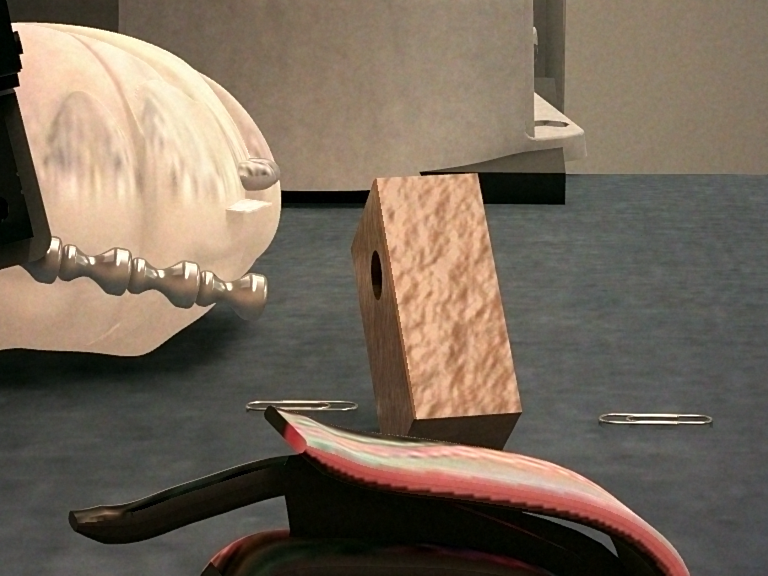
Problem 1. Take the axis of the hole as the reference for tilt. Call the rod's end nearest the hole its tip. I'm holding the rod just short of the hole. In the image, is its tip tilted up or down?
Down
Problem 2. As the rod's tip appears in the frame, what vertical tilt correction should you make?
Tip tilted up
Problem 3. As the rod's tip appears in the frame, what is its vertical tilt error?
Tip tilted down
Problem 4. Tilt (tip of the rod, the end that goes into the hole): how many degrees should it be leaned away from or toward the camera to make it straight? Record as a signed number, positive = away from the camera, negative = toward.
-4°
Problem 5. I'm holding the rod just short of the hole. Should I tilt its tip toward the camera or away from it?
Toward the camera.
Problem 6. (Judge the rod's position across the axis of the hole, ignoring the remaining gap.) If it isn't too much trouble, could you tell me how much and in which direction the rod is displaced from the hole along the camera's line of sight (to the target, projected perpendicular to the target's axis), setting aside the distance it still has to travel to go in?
3.2 mm away from the camera
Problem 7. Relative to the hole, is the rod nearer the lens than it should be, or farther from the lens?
Farther
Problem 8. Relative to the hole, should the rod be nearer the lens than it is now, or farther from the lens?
Nearer
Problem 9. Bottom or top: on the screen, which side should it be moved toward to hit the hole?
top
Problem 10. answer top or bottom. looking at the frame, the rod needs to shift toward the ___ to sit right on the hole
top
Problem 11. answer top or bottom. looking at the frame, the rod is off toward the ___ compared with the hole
bottom
